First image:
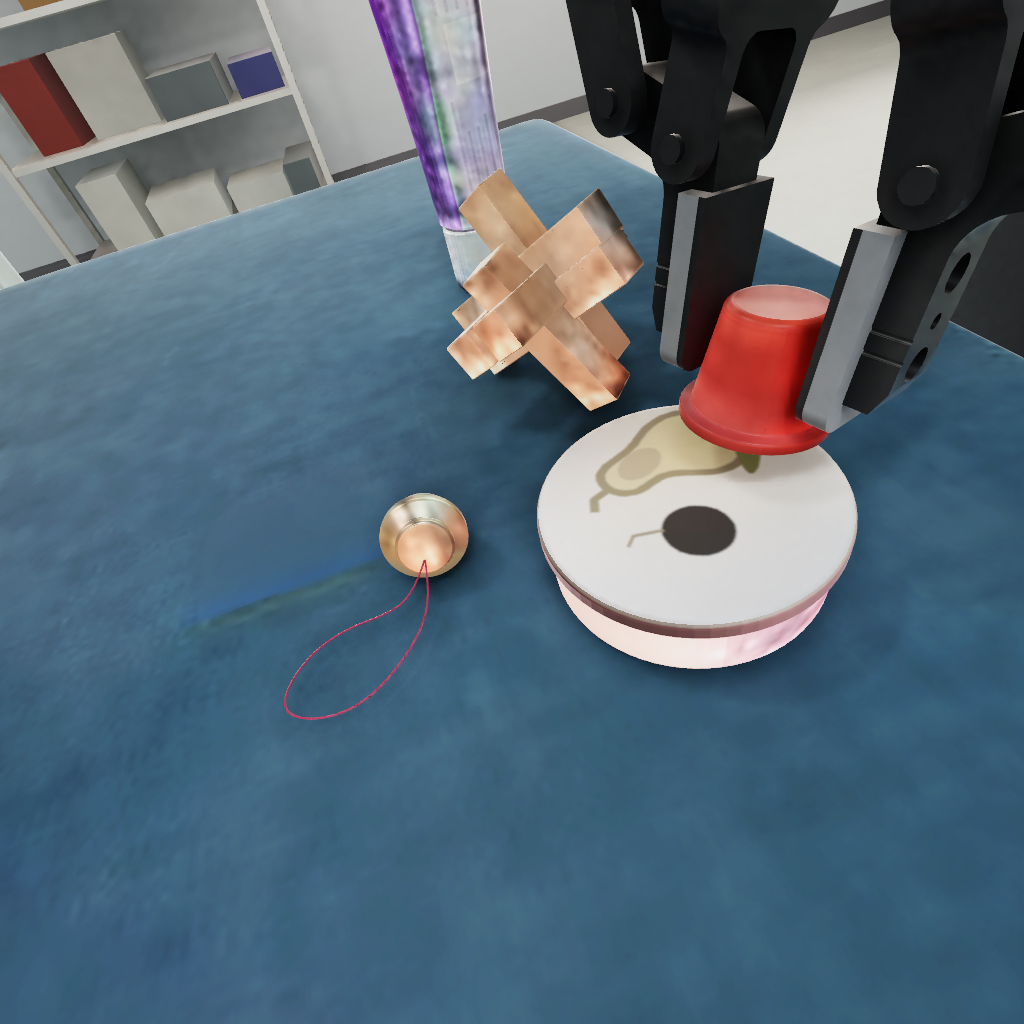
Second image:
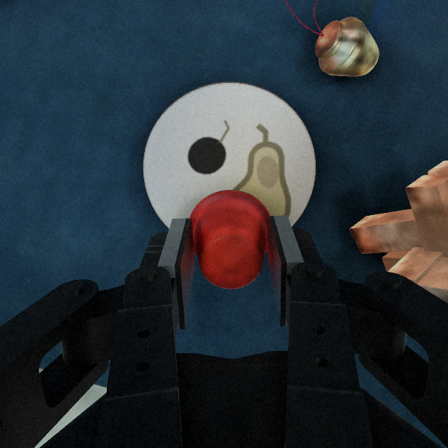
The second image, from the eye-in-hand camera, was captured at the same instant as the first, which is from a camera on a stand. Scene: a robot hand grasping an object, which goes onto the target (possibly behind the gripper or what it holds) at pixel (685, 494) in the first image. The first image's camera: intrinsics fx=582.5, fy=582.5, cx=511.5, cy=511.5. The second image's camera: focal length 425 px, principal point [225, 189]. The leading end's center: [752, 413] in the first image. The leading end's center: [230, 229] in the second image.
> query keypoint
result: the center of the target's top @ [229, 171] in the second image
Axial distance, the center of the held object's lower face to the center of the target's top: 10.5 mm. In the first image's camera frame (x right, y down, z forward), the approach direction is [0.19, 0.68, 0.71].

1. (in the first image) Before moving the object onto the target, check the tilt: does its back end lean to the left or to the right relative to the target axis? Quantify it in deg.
Right, 6 degrees
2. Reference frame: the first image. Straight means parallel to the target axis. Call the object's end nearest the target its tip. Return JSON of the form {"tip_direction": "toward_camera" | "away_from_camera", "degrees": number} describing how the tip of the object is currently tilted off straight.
{"tip_direction": "toward_camera", "degrees": 7}
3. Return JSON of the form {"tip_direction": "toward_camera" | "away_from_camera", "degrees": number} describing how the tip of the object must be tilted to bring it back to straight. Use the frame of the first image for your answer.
{"tip_direction": "away_from_camera", "degrees": 7}
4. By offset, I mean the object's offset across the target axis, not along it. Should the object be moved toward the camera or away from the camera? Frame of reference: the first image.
toward the camera
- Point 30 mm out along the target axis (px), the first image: [688, 388]
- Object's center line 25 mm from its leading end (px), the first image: [779, 309]
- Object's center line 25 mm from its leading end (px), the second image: [230, 260]
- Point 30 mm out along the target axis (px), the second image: [231, 183]
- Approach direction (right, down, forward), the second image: [-0.01, -0.18, 0.98]
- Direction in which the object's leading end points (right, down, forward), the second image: [0.00, -0.34, 0.94]
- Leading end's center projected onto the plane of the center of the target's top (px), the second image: [229, 222]
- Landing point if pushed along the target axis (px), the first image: [748, 447]
